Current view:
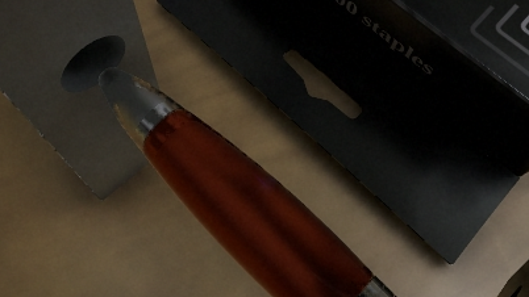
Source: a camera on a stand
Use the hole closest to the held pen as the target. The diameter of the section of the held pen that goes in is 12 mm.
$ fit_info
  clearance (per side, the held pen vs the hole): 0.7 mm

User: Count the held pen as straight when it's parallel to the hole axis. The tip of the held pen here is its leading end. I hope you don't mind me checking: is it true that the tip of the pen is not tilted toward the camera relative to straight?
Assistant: Yes

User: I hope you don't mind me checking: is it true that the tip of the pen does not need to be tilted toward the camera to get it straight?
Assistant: No

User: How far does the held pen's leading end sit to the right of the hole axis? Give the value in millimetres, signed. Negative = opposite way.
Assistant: +0.4

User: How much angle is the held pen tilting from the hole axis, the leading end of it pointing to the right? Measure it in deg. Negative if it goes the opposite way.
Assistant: -4

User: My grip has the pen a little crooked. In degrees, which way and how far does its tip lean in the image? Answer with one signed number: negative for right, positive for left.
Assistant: 4°

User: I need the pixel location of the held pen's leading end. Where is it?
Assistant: (106, 74)

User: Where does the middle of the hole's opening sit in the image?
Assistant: (94, 64)

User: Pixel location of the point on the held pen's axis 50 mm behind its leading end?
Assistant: (331, 291)

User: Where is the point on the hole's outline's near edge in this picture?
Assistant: (80, 49)

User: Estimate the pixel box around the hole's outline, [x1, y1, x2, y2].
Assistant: [60, 35, 125, 92]

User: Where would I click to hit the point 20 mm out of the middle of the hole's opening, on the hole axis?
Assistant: (167, 147)

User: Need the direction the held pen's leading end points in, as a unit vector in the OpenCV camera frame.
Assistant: [-0.72, -0.61, 0.34]

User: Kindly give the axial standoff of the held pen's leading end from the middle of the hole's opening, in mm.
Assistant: 2.7 mm

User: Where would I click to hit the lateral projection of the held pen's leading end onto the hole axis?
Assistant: (103, 75)

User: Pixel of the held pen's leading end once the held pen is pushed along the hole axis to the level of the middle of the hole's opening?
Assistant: (96, 64)
